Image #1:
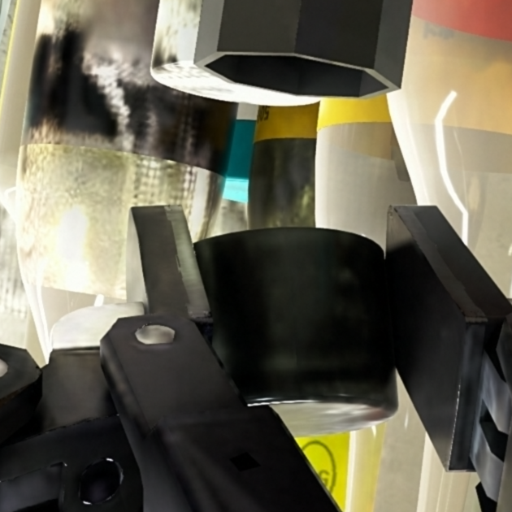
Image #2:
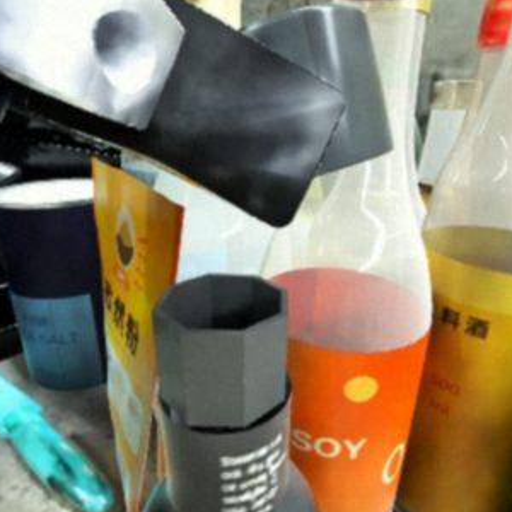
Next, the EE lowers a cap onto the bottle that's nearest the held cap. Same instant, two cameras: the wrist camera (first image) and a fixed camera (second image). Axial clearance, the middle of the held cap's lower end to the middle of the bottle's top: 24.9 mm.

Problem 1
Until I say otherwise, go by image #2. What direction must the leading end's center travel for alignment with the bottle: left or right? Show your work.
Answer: Leading end at [309, 174], bottle at [223, 299]
Gap along the axis ≈ 24.9 mm
Pushed straight on, it lands at [303, 287]
Its miss has a component of 79.2 px right
Scale that way ≈ 4.66 px/mm
Offset = 79.2 / 4.66 = 17.0 mm
Final answer: left
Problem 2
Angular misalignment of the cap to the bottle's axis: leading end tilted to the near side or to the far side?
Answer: near side
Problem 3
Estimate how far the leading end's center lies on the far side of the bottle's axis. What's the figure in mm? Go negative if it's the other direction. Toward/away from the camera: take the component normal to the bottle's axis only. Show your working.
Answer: Image #2: leading end at [309, 174], bottle at [223, 299]
Image #1: leading end at [272, 261], bottle at [294, 76]
Let g be the gap along the axis, d the offset away from image #2's camera, and s the offset to the right in image #2
s ≈ 17.0 mm
In image #2 it looks 24.0 mm out along the axis: 0.89 g + 0.45 d - 0.05 s = 24.0
In image #1 it looks 0.7 mm across the axis (right is positive): 0.95 d - 0.31 s = 0.7
Solving: g = 24.7 mm, d = 6.3 mm
Final answer: 6.3
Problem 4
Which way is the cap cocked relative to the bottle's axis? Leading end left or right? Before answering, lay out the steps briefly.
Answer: Leading end at [309, 174]
20 mm back along its center line: [282, 70]
If it were straight, that would be at [315, 63]
The difference has a component of 31.7 px left
At about 5.4 px/mm, that's 31.7 / 5.4 = 5.9 mm
Its tail end leans asin(5.9 / 20) = 17° that way, so its leading end points right
Final answer: right
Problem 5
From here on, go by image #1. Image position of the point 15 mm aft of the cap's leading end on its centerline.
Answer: [280, 358]
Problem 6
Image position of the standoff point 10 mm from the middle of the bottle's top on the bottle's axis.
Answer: [284, 147]
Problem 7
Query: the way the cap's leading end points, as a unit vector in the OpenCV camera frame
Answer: [-0.03, -0.94, 0.34]
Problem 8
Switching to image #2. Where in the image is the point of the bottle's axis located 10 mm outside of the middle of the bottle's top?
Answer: [222, 253]
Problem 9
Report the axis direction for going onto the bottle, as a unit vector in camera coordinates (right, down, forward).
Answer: [-0.02, 0.94, 0.35]
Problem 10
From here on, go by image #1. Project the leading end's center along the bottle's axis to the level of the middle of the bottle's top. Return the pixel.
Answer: [295, 101]
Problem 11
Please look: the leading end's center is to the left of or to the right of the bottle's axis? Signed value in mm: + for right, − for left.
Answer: 0.6
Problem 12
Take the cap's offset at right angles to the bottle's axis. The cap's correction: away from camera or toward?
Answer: Toward the camera.
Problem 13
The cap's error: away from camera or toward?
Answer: Away from the camera.
